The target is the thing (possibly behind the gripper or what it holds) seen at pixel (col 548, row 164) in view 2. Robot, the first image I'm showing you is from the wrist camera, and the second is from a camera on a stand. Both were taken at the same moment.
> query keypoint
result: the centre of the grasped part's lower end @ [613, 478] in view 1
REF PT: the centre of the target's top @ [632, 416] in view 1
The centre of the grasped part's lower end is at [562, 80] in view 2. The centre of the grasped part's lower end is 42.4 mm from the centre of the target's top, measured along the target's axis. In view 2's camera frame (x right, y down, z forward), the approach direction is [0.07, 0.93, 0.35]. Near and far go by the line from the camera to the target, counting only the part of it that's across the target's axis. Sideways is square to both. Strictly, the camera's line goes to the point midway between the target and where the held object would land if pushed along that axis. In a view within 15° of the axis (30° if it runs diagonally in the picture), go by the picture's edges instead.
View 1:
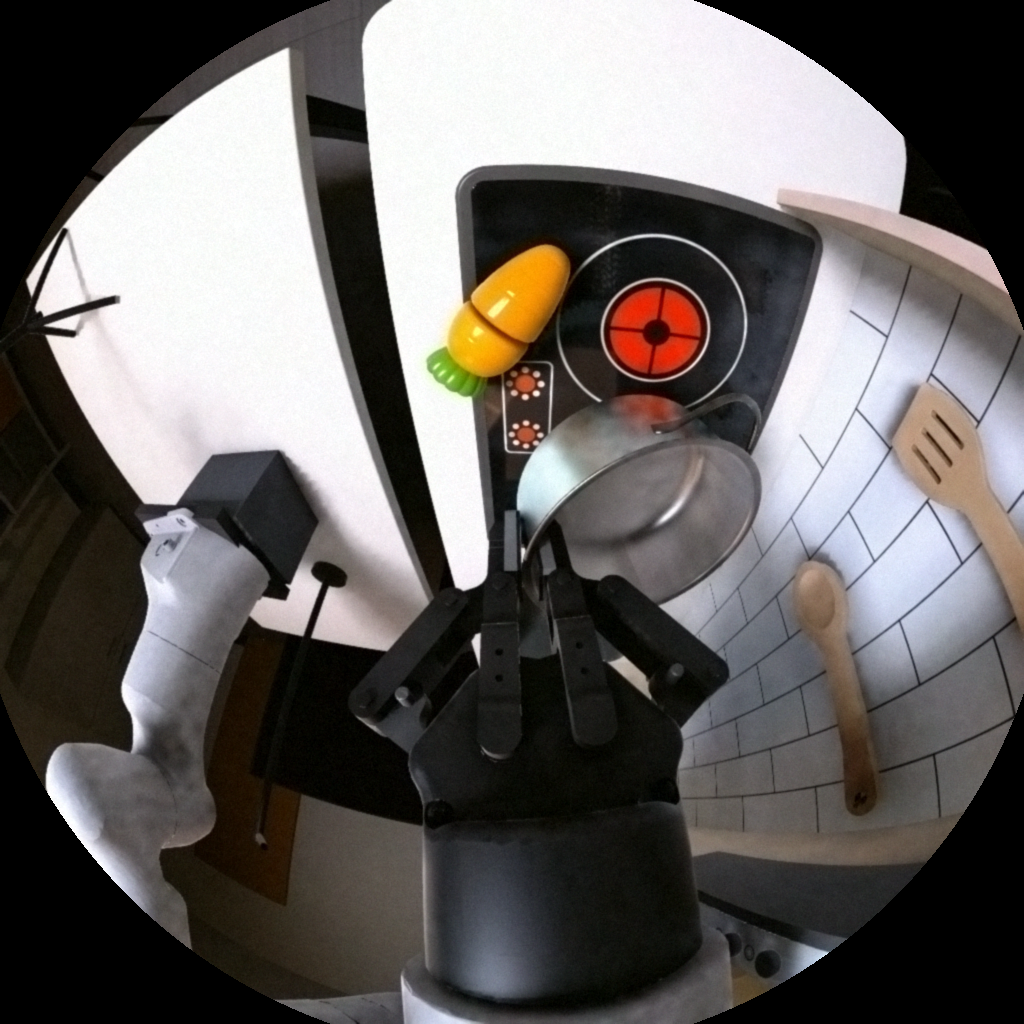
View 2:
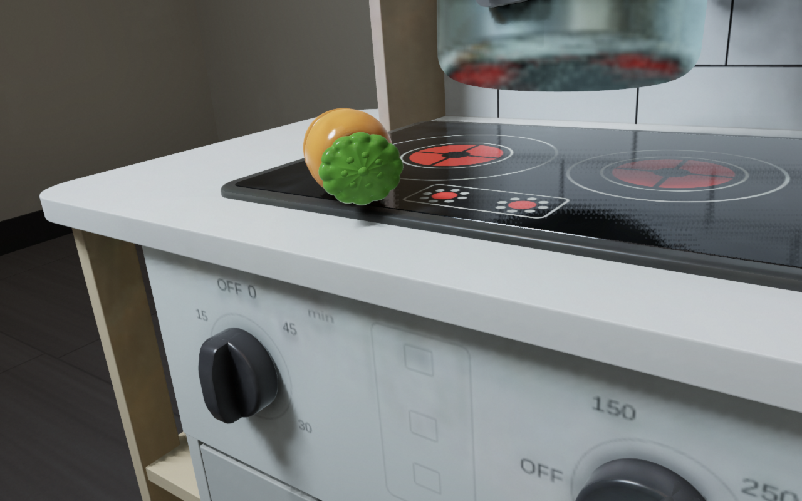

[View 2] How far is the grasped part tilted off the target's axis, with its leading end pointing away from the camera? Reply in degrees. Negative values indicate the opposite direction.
-14.2

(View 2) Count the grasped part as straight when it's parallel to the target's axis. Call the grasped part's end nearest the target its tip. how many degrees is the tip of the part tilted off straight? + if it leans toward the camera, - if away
+14.2°

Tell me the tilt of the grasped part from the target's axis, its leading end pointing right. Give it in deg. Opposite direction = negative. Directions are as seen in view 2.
-2.2

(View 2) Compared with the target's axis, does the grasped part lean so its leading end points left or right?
Left

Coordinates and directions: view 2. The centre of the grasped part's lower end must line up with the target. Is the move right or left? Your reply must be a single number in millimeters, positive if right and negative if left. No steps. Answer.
-6

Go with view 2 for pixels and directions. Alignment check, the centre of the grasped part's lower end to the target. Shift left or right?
Left

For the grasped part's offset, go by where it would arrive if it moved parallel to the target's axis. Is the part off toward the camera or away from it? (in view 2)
toward

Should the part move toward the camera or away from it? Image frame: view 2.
away

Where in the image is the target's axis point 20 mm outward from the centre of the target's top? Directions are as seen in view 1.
[638, 436]

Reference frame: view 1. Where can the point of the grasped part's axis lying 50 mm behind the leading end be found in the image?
[651, 548]

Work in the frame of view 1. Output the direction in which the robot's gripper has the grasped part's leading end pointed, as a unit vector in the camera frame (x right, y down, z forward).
[-0.17, -0.69, 0.70]

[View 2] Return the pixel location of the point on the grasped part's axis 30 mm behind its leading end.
[565, 9]

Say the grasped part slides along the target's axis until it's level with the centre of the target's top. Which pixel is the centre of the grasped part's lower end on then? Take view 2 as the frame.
[560, 174]

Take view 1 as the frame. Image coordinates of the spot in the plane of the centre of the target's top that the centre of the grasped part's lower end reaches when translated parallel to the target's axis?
[604, 432]
